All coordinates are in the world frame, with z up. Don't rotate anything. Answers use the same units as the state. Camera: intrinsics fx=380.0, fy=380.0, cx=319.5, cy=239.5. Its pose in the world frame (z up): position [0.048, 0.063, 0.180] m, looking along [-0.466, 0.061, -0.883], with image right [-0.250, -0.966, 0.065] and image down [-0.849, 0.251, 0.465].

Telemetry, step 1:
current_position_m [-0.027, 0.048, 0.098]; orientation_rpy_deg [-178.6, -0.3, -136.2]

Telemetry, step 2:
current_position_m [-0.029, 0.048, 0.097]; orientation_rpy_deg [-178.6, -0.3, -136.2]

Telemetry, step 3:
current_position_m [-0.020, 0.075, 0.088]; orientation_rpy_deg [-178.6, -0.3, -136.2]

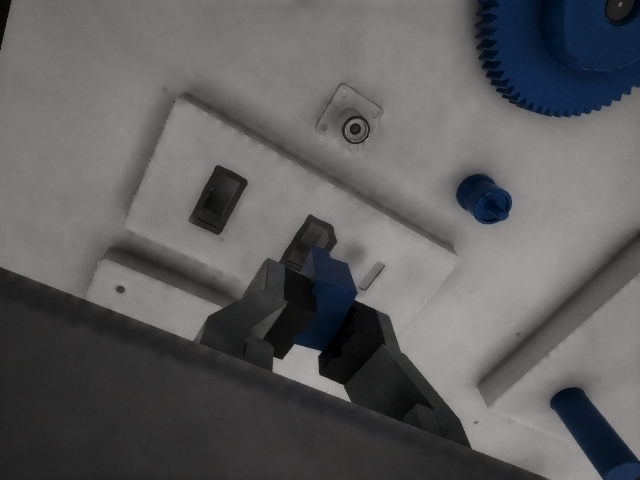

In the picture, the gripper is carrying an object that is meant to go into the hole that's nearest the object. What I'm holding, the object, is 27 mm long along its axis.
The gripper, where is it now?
[-0.020, 0.075, 0.088]
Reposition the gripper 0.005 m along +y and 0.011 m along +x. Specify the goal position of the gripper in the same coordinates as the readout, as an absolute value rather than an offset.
[-0.009, 0.080, 0.088]
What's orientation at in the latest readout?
[-178.6, -0.3, -136.2]
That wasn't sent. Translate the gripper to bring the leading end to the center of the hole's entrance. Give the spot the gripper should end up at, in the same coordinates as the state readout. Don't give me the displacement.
[-0.020, 0.075, 0.072]
